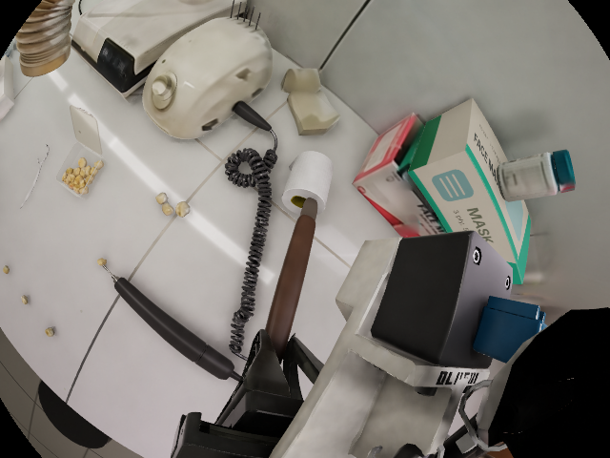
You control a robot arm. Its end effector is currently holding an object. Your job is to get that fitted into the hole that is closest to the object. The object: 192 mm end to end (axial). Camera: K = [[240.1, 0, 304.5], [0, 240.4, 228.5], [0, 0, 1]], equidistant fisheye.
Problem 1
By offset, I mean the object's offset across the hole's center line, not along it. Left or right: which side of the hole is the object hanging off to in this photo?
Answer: right

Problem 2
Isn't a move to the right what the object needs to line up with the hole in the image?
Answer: No

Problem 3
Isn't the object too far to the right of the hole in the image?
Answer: Yes

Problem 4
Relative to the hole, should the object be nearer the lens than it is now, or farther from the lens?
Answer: Farther
